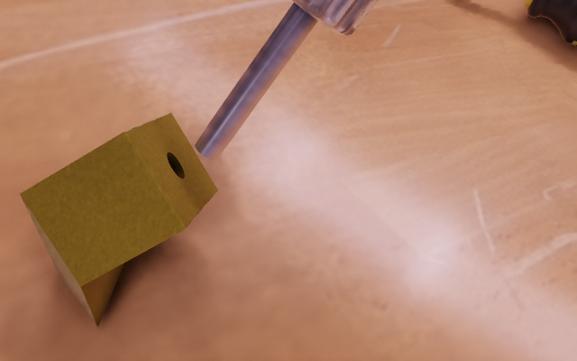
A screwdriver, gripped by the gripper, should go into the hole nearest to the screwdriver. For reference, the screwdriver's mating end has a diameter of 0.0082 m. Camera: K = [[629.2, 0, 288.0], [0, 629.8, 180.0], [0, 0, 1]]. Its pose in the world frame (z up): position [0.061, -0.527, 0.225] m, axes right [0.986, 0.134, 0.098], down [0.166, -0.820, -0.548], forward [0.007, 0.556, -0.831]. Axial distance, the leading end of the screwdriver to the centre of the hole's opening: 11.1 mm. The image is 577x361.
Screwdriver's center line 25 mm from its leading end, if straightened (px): (278, 110)

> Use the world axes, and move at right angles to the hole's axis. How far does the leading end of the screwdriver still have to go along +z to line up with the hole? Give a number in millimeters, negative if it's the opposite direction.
-1
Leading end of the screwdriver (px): (205, 152)
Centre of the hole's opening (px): (175, 165)

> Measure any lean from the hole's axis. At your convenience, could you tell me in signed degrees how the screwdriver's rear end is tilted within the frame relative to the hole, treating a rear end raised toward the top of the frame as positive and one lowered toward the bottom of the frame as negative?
+23°

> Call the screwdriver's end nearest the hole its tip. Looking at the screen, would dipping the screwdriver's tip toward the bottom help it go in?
No

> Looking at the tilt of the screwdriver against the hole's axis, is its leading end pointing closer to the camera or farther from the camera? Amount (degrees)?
6° farther

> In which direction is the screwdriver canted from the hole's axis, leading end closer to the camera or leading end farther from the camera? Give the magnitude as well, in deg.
6° farther

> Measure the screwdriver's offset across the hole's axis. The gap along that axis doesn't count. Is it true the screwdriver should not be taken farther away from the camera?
No

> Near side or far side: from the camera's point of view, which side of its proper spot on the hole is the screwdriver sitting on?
Near side
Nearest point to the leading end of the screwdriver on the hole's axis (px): (206, 148)

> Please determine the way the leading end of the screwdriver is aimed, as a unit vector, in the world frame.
[-0.45, -0.53, -0.72]
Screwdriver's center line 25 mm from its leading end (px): (253, 84)

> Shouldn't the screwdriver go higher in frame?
Yes

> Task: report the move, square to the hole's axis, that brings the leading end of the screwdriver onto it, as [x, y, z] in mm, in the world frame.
[-0.4, 2.6, -1.5]
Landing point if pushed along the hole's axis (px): (174, 169)

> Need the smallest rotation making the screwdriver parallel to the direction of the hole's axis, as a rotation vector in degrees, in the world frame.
[-2, 20, -13]

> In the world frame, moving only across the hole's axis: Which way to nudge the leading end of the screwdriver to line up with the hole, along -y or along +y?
+y
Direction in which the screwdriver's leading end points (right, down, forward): [-0.58, 0.75, 0.30]
